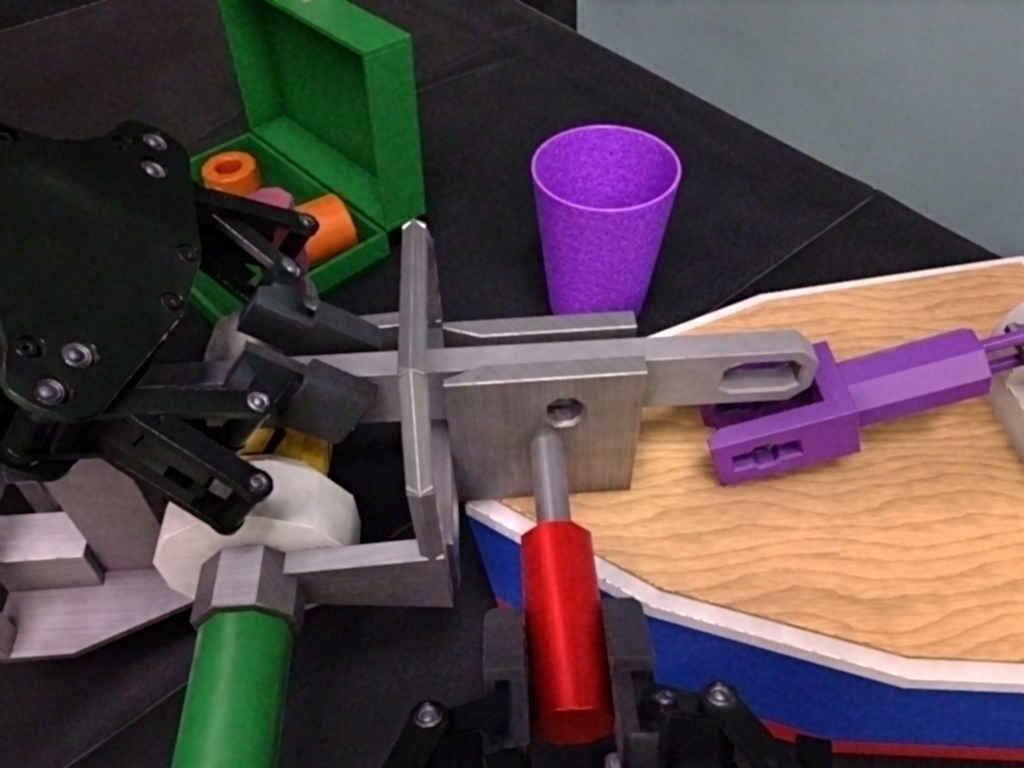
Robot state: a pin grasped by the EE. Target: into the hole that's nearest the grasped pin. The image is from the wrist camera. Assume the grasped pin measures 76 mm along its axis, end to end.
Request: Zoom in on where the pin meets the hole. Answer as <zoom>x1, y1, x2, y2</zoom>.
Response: <zoom>430, 340, 630, 540</zoom>
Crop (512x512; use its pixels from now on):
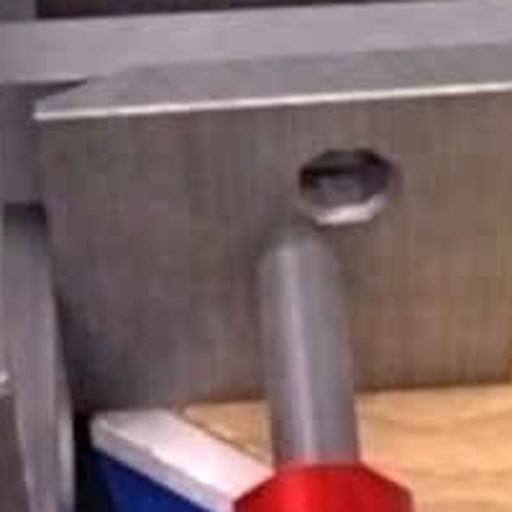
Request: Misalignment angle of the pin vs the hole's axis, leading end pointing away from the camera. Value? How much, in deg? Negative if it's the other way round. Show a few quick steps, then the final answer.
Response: Leading end at (295, 236)
30 mm back along its center line: (318, 483)
If it were straight, that would be at (323, 497)
The difference has a component of 12.9 px closer to the camera
At about 5.73 px/mm, that's 12.9 / 5.73 = 2.3 mm
Its tail end leans asin(2.3 / 30) = 4° that way, so its leading end points farther from the camera
Final answer: +4
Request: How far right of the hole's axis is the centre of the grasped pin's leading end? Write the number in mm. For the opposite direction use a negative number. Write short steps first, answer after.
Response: Leading end at (295, 236), hole at (346, 185)
Gap along the axis ≈ 2.3 mm
Pushed straight in, it lands at (293, 219)
Its miss has a component of 56.6 px left
Scale that way ≈ 9.98 px/mm
Offset = 56.6 / 9.98 = 5.7 mm
Final answer: -5.7
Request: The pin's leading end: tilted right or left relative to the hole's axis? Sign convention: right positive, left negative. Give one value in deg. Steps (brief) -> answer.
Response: Leading end at (295, 236)
30 mm back along its center line: (318, 483)
If it were straight, that would be at (323, 497)
The difference has a component of 3.1 px left
At about 11.03 px/mm, that's 3.1 / 11.03 = 0.3 mm
Its tail end leans asin(0.3 / 30) = 1° that way, so its leading end points right
Final answer: +1
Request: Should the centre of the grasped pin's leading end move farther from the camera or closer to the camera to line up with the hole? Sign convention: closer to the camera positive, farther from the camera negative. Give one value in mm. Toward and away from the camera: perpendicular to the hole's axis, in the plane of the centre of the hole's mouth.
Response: +4.4
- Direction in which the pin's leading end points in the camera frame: [-0.04, -0.70, 0.71]
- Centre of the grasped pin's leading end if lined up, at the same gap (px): (348, 203)
